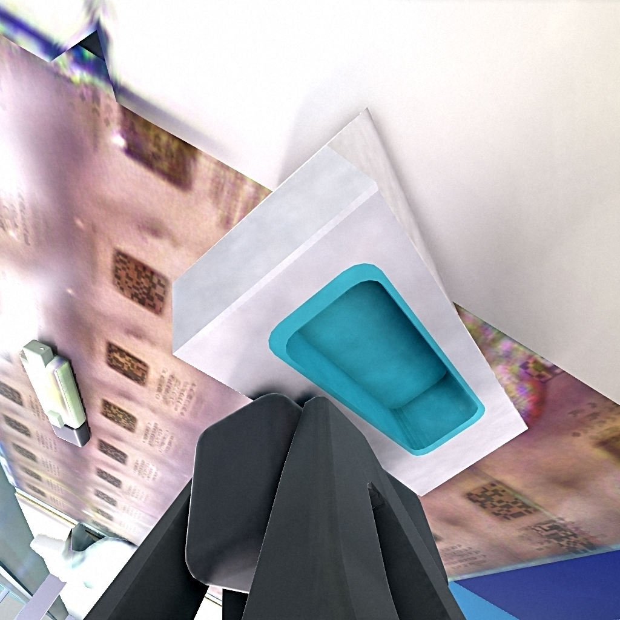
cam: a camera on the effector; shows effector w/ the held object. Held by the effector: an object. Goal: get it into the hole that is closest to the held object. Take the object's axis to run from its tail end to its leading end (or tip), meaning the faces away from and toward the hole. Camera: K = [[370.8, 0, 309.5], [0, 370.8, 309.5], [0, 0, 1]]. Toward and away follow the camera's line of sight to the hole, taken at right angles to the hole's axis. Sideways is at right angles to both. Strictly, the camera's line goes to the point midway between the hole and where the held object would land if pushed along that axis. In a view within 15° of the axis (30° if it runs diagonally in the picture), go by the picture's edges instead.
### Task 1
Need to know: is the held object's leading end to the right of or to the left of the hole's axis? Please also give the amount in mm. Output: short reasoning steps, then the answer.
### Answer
Leading end at x=325, y=463, hole at x=400, y=385
Gap along the axis ≈ 4.6 mm
Pushed straight in, it lands at x=318, y=444
Its miss has a component of 99.2 px left
Scale that way ≈ 4.76 px/mm
Offset = 99.2 / 4.76 = 20.8 mm
=> left, 20.8 mm
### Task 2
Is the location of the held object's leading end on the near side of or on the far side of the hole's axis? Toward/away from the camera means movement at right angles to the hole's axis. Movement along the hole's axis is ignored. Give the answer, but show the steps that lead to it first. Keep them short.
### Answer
Leading end at x=325, y=463, hole at x=400, y=385
Gap along the axis ≈ 4.6 mm
Pushed straight in, it lands at x=318, y=444
Its miss has a component of 16.3 px to the far side
Scale that way ≈ 2.67 px/mm
Offset = 16.3 / 2.67 = 6.1 mm
=> far side
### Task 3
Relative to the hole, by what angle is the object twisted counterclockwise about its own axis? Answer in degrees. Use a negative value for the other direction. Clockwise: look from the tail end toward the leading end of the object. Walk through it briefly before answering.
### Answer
Across its leading end, its midline runs from x=292, y=478 to x=360, y=446
Matched to the hole, that would run from x=293, y=479 to x=359, y=445
So it's rolled about 2° clockwise
=> -2
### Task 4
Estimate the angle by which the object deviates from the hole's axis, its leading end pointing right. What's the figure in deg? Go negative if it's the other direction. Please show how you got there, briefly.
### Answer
Leading end at x=325, y=463
10 mm back along its center line: x=335, y=514
If it were straight, that would be at x=342, y=511
The difference has a component of 8.2 px left
At about 5.41 px/mm, that's 8.2 / 5.41 = 1.5 mm
Its tail end leans asin(1.5 / 10) = 9° that way, so its leading end points right
=> +9
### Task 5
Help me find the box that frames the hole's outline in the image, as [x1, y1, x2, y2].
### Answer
[275, 270, 482, 453]
